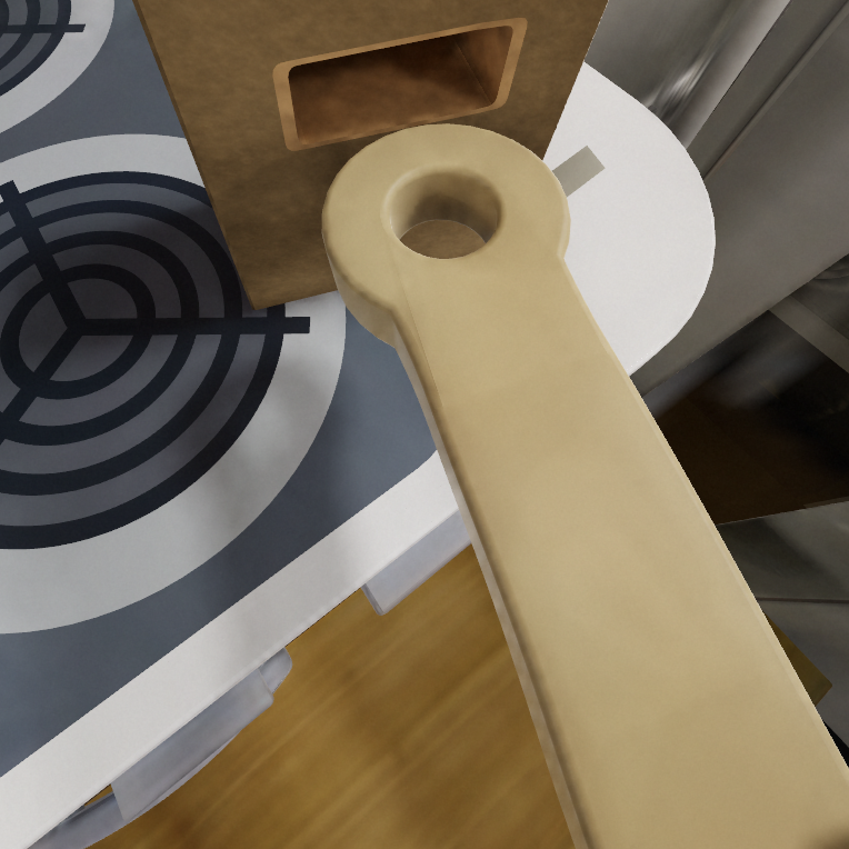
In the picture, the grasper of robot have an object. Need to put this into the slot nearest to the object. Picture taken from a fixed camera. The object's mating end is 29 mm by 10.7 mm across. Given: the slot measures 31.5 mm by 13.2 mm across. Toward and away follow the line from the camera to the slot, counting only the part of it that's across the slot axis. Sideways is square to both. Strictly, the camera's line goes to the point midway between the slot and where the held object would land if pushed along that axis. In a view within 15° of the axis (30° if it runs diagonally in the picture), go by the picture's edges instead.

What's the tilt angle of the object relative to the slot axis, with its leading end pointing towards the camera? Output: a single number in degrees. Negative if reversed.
-1
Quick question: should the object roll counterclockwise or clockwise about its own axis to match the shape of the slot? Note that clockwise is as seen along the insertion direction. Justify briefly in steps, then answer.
Across its leading end, its midline runs from (361,167) to (446,143)
Matched to the slot, that would run from (360,164) to (446,146)
So it's rolled about 6° counterclockwise
Answer: clockwise
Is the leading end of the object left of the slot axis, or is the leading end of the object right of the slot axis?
left
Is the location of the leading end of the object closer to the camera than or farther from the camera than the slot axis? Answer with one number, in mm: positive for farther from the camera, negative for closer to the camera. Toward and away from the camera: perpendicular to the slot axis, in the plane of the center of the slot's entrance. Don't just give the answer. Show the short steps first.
Leading end at (404,155), slot at (401,87)
Gap along the axis ≈ 9.6 mm
Pushed straight in, it lands at (383,108)
Its miss has a component of 9.1 px farther from the camera
Scale that way ≈ 5.53 px/mm
Offset = 9.1 / 5.53 = 1.6 mm
Answer: +1.6
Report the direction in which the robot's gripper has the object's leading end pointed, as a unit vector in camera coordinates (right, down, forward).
[-0.27, -0.85, 0.44]
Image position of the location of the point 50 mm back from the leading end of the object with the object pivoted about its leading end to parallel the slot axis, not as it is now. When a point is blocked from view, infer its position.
(563,520)
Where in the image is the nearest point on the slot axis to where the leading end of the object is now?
(423,135)
